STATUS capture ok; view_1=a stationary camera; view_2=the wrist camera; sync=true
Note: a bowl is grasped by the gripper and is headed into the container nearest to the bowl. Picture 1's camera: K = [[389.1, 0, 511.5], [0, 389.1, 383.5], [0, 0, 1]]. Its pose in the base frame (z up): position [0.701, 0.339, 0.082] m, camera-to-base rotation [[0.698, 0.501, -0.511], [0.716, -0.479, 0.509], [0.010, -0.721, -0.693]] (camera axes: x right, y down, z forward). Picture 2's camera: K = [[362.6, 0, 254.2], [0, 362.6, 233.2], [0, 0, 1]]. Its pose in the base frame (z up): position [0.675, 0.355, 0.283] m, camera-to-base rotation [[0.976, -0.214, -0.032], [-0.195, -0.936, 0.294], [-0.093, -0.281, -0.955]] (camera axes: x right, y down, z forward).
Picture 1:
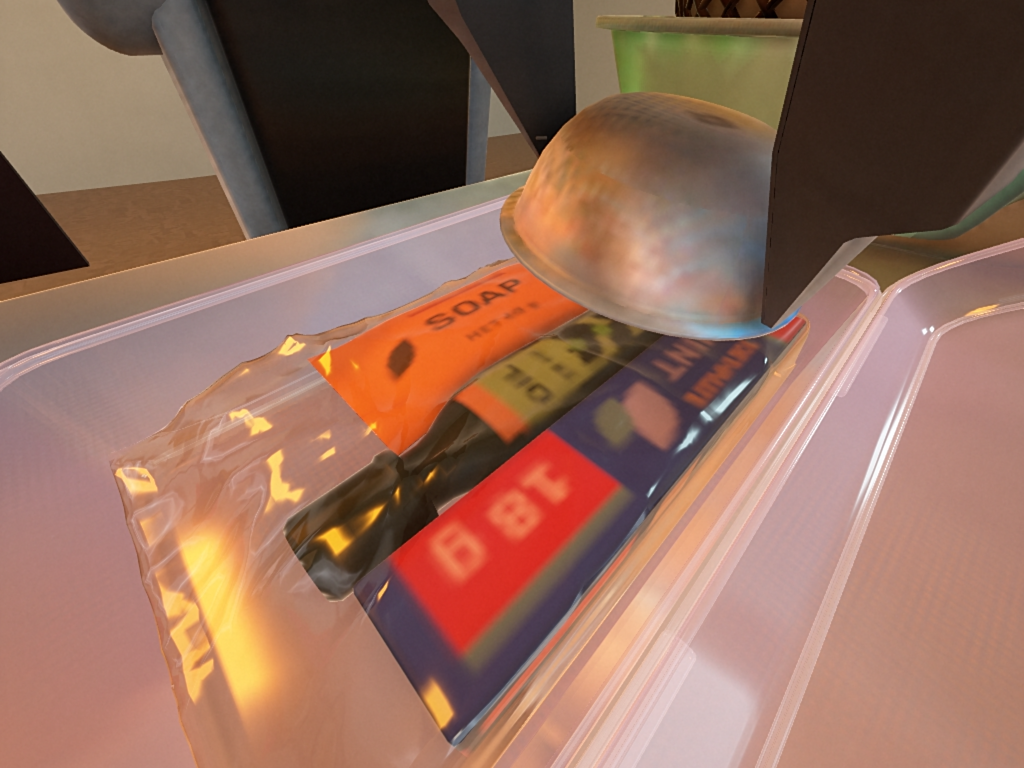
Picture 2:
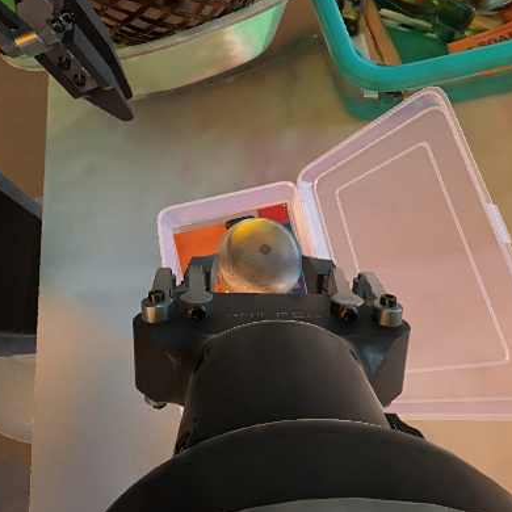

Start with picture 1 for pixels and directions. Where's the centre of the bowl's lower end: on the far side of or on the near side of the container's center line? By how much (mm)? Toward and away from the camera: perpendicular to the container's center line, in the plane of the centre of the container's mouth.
far side, 9.8 mm
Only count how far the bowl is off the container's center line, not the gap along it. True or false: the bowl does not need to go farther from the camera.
True
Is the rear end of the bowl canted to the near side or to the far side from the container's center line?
near side
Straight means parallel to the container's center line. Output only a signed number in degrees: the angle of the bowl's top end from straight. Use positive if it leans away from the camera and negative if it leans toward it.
-3.1
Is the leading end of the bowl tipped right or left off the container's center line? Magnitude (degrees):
left, 8.0°
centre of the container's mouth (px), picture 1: (504, 315)
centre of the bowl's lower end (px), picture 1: (647, 239)
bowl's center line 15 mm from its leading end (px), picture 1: (682, 155)
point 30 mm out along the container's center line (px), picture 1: (504, 153)
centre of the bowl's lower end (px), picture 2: (259, 258)
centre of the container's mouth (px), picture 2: (245, 300)
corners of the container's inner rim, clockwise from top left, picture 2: (158, 210), (293, 180), (351, 409), (187, 442)
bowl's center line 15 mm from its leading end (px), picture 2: (260, 251)
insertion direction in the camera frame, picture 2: [0.09, 0.28, 0.96]
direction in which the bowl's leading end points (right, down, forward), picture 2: [-0.04, 0.34, 0.94]
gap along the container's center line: 14.3 mm
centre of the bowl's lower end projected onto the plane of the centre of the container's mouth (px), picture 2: (260, 262)
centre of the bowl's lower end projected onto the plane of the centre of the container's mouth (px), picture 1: (630, 303)
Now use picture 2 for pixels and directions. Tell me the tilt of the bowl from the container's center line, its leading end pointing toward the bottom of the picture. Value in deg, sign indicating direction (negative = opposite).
3.7
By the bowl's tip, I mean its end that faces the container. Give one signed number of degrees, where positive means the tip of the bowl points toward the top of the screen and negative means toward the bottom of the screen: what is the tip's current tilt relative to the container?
-3.7
